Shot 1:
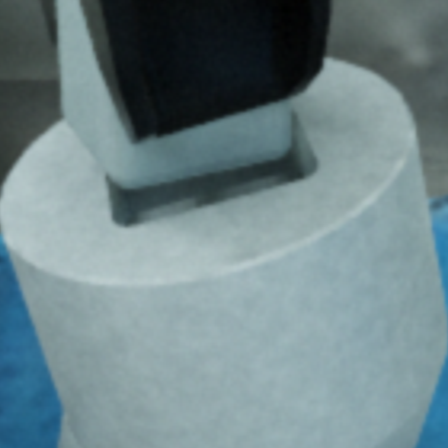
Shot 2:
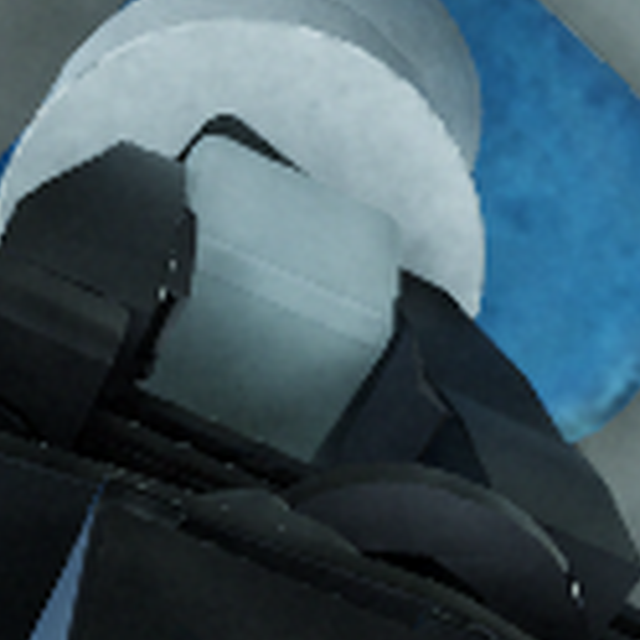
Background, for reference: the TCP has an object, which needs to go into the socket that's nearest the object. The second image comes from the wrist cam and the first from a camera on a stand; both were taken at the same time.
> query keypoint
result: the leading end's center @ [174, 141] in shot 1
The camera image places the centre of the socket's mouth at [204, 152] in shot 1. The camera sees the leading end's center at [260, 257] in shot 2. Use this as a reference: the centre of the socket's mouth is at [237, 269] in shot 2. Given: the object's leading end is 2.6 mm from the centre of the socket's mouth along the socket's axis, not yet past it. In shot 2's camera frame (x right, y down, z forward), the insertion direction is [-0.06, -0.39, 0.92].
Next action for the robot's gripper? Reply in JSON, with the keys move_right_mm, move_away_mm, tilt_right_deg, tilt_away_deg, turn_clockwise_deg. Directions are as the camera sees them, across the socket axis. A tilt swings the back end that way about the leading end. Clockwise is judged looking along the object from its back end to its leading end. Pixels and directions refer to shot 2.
{"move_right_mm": -2.6, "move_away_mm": 2.4, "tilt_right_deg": 6, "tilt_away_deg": -11, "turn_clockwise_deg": 15}
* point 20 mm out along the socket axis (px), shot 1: [171, 21]
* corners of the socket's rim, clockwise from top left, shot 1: [99, 132], [282, 83], [323, 173], [114, 231]
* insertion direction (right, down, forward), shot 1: [0.17, 0.88, 0.45]
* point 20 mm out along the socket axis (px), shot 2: [236, 337]
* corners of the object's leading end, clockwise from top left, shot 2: [204, 122], [407, 217], [310, 379], [121, 295]
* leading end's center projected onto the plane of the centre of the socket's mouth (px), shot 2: [260, 249]
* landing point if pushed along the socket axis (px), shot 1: [179, 157]
